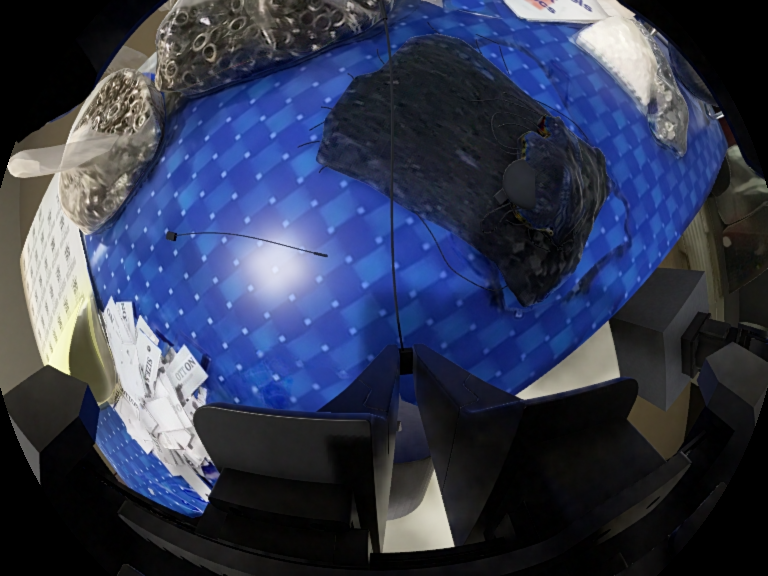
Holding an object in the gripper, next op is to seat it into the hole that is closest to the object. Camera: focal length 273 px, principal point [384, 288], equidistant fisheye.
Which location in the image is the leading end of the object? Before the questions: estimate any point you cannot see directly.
[404, 372]
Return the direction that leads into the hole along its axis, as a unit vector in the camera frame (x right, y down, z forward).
[-0.15, 0.98, 0.10]
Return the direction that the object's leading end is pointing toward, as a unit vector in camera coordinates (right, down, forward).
[0.02, 0.95, 0.32]
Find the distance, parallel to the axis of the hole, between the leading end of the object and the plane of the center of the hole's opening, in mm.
26.2 mm
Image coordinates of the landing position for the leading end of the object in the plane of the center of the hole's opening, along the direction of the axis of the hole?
[394, 425]
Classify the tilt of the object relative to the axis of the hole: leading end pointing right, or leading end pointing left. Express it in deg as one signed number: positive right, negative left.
8
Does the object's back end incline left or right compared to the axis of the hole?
left
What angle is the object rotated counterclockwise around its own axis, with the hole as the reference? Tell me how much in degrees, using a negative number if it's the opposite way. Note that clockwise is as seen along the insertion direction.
6
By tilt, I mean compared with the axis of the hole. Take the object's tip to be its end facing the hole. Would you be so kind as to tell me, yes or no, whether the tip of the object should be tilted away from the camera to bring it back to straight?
No
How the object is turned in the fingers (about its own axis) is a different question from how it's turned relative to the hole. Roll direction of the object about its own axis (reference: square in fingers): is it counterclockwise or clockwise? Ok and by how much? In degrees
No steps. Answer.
counterclockwise, 5°
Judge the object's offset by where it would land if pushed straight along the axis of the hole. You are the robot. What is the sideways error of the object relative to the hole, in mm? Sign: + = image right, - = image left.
+3.2 mm
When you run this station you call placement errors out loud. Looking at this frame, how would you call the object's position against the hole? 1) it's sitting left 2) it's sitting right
2
